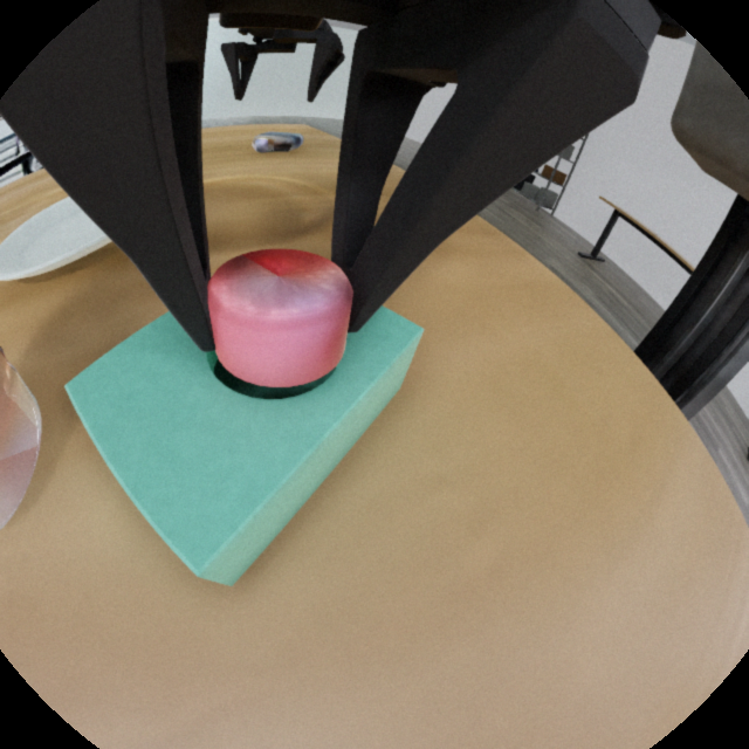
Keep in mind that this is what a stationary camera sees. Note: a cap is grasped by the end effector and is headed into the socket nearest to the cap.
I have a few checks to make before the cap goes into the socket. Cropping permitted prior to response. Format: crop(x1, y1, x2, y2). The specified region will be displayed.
crop(150, 270, 430, 550)
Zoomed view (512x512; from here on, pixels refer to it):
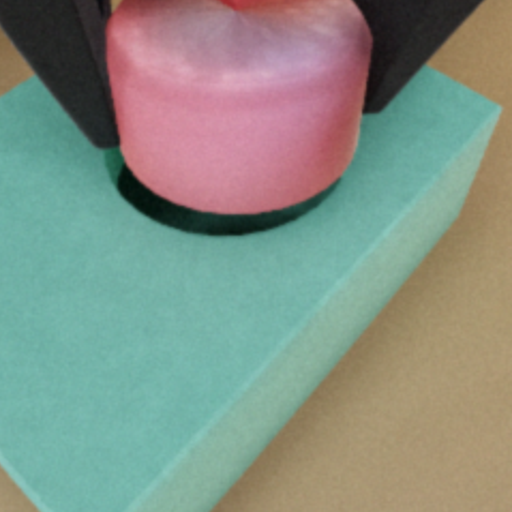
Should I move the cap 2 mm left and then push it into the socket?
No. Swing the cap's tail end 4° towards the camera, pivoting on its bottom. Then make that move, and slide it straight in.
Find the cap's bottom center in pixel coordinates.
(237, 123)
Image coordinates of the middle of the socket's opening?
(226, 133)
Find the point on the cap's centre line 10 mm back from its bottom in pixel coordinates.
(237, 60)
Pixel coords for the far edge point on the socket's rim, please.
(225, 55)
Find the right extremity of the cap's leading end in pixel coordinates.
(357, 119)
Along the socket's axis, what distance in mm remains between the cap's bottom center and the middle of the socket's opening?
1 mm
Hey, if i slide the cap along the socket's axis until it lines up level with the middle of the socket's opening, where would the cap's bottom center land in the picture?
(237, 130)
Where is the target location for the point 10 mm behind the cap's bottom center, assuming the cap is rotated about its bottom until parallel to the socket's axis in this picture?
(237, 64)
